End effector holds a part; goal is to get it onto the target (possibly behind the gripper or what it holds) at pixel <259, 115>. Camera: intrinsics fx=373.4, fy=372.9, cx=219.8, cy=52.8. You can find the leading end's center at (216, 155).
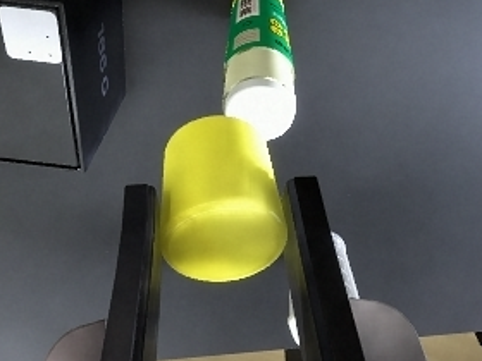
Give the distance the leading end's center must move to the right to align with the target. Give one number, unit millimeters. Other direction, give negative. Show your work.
Leading end at (216, 155), target at (259, 115)
Gap along the axis ≈ 23.8 mm
Pushed straight on, it lands at (222, 107)
Its miss has a component of 37.0 px to the left
Scale that way ≈ 2.81 px/mm
Offset = 37.0 / 2.81 = 13.2 mm
=> +13.2
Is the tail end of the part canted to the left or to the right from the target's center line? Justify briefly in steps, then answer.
Leading end at (216, 155)
20 mm back along its center line: (221, 212)
If it were straight, that would be at (209, 212)
The difference has a component of 12.3 px to the right
At about 3.93 px/mm, that's 12.3 / 3.93 = 3.1 mm
Its tail end leans asin(3.1 / 20) = 9° that way, so its leading end points to the left
=> Right
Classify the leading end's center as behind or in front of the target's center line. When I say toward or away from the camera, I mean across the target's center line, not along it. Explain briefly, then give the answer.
Leading end at (216, 155), target at (259, 115)
Gap along the axis ≈ 23.8 mm
Pushed straight on, it lands at (222, 107)
Its miss has a component of 5.2 px toward the viewer
Scale that way ≈ 2.24 px/mm
Offset = 5.2 / 2.24 = 2.3 mm
=> In front
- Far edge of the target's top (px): (256, 142)
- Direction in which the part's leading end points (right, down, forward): [-0.07, -0.49, 0.87]
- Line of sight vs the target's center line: 38 degrees
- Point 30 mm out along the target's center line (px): (260, 180)
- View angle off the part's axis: 45 degrees
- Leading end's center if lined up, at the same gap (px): (259, 164)
